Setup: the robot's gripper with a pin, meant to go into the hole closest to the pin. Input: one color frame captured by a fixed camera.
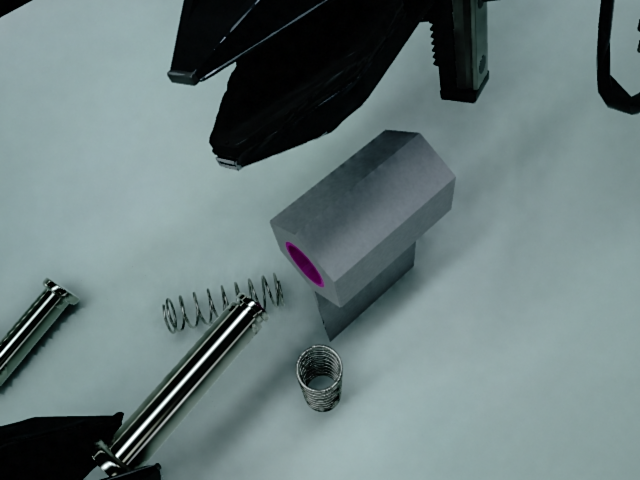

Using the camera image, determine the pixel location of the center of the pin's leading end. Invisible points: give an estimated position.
[255, 304]

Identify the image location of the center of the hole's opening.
[304, 264]

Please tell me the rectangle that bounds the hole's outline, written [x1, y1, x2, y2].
[288, 245, 321, 284]

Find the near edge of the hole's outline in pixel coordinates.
[309, 261]

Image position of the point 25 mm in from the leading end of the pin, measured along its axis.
[198, 370]

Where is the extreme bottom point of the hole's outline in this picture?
[320, 284]

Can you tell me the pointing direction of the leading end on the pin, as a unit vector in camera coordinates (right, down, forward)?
[0.63, -0.72, 0.29]

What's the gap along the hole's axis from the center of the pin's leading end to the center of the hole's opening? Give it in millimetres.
20.4 mm

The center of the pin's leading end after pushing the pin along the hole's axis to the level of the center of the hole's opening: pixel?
[305, 262]

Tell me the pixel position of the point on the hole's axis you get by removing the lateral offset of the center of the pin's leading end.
[255, 306]

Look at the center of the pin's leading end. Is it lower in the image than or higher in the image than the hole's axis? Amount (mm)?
0.3 mm higher

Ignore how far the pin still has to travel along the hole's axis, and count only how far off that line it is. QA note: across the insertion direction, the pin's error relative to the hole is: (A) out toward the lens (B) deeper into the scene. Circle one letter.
A

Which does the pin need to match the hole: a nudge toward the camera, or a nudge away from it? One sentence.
It needs a nudge away from the camera.

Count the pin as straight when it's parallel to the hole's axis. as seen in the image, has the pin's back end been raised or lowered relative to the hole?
it's been lowered.
